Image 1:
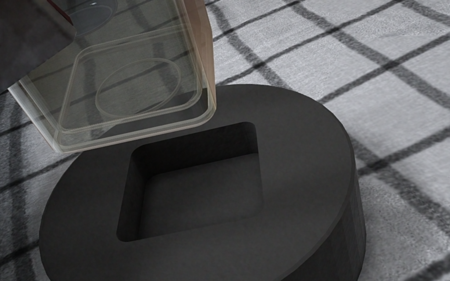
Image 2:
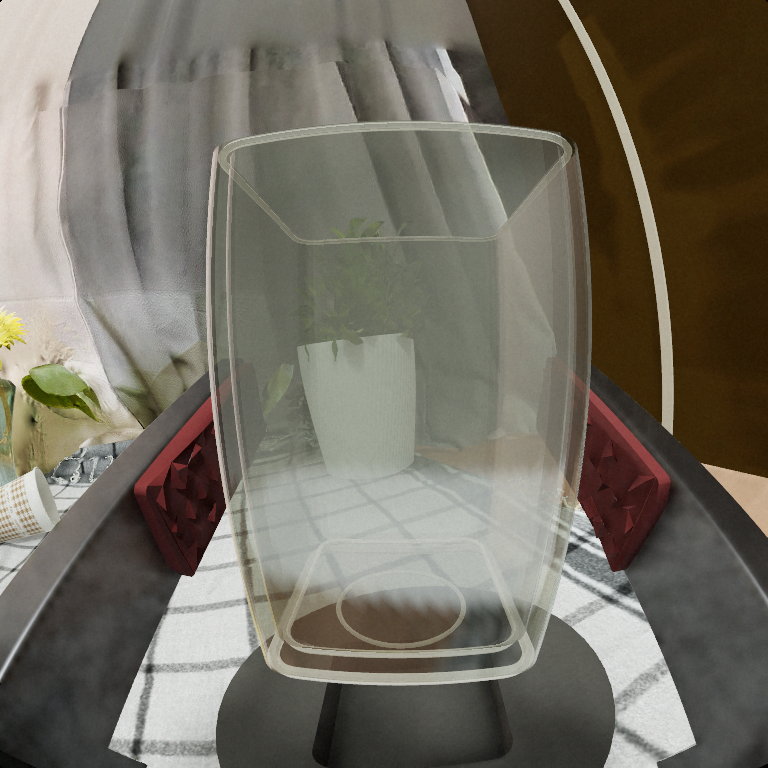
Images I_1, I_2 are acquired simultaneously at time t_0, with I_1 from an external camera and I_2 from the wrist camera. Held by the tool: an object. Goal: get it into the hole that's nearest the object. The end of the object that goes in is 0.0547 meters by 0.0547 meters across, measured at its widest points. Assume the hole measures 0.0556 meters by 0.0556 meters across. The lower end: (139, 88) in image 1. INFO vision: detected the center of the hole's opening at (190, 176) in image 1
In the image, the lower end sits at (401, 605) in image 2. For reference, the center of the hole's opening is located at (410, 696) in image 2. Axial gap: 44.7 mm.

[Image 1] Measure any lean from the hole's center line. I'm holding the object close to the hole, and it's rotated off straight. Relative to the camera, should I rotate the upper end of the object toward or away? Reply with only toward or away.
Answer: away
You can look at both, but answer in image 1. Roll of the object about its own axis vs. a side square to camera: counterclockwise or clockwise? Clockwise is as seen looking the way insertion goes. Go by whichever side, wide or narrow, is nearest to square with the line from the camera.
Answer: Clockwise
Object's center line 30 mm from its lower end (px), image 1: (104, 12)
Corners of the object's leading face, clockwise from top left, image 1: (77, 60), (212, 27), (218, 124), (50, 160)
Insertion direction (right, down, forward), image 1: [0.26, 0.75, 0.60]
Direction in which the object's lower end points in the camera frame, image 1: [0.24, 0.69, 0.68]
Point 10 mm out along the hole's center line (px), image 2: (408, 678)
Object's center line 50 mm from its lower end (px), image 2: (400, 401)
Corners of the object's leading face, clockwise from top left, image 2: (314, 550), (487, 548), (541, 675), (259, 676)
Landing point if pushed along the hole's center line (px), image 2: (414, 705)
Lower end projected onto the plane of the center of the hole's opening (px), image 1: (180, 180)
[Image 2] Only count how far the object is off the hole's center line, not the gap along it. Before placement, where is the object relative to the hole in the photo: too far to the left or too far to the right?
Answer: It's too far to the right.
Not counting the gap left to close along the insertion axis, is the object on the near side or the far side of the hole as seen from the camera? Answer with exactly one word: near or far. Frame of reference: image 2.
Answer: near
